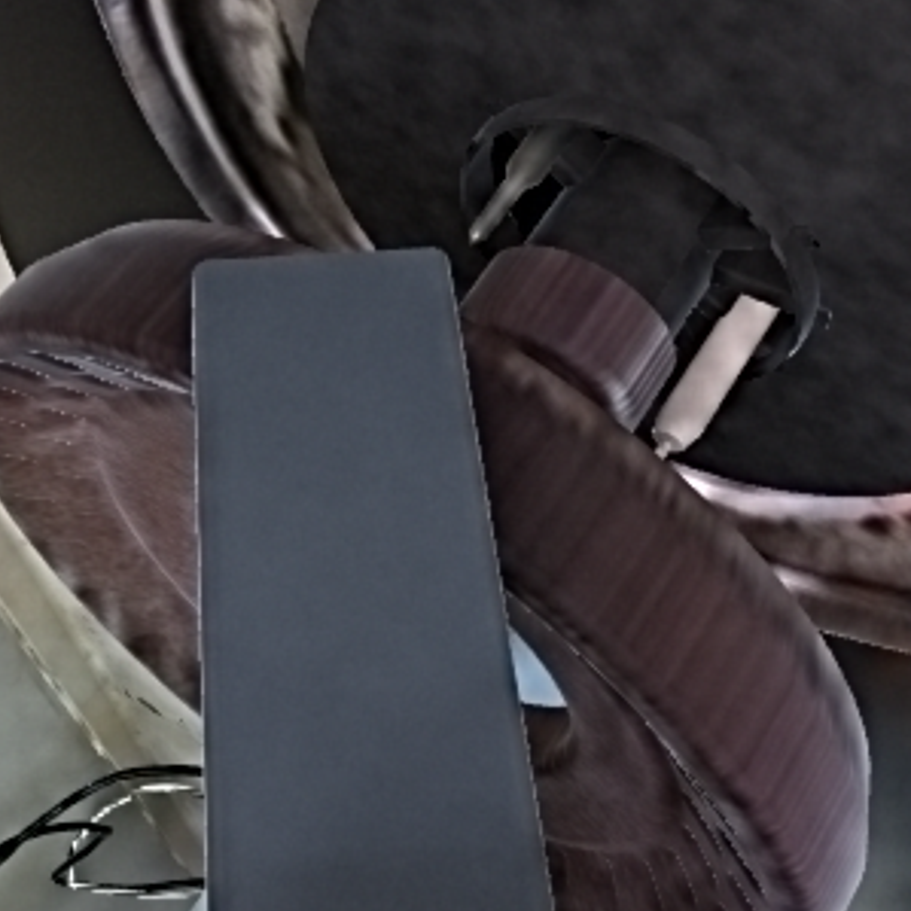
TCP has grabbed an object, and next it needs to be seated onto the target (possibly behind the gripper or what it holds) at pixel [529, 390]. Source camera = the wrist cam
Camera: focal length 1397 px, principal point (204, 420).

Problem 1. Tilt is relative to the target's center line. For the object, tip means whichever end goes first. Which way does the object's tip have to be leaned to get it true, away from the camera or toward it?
Toward
